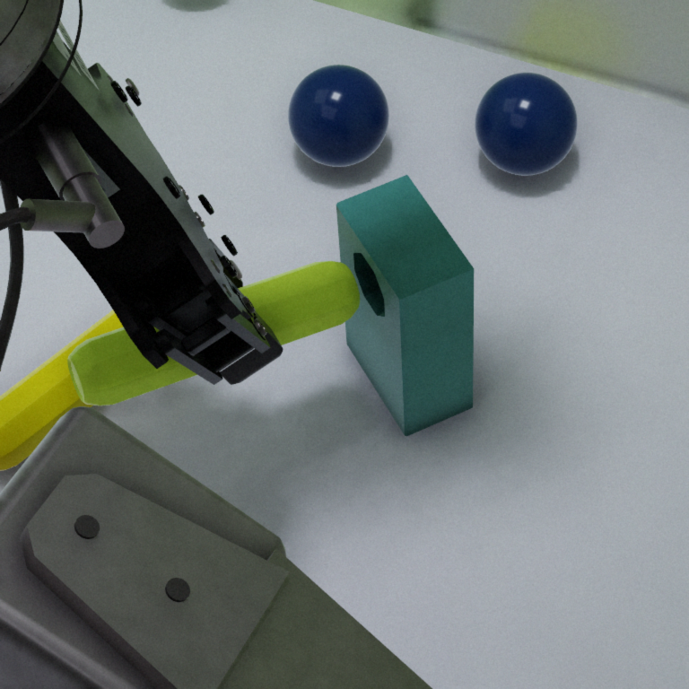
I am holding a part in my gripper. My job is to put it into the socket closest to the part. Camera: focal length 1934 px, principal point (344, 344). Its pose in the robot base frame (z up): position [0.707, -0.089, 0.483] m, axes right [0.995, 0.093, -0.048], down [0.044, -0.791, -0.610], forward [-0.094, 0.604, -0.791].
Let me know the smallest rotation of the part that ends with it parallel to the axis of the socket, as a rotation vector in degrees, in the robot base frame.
[2, -4, 1]
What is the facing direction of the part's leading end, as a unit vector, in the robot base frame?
[0.85, 0.51, -0.08]
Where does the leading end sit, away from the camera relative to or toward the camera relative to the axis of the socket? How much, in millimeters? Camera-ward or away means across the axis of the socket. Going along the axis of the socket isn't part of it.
Away, 2.6 mm
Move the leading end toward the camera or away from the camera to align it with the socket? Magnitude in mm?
Toward, 2.6 mm
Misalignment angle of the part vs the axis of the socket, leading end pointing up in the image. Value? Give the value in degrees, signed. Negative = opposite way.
-3
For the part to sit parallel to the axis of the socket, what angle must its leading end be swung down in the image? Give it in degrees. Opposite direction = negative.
-3
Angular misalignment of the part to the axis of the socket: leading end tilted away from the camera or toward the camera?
Away
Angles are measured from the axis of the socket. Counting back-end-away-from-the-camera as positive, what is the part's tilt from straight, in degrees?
-3 degrees
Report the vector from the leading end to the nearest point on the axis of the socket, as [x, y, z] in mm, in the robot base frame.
[1.6, -2.6, 0.9]
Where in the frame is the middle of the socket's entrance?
(369, 284)
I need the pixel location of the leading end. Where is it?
(350, 285)
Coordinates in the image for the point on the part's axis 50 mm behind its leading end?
(190, 340)
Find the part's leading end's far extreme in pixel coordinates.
(342, 288)
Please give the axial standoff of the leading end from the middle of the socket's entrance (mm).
4.6 mm
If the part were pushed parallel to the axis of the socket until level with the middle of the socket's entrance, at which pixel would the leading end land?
(364, 279)
